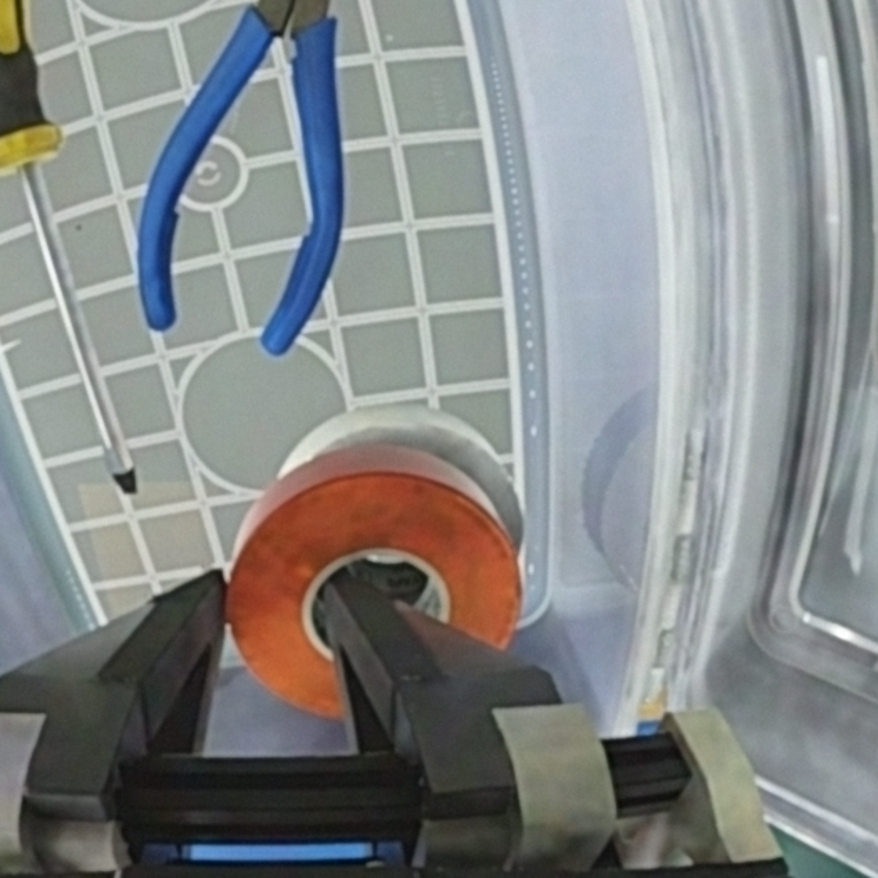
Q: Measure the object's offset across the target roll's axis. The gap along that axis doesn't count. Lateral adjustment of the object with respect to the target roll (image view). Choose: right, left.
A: Right

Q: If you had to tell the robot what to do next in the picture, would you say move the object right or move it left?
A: I'd say move it right.
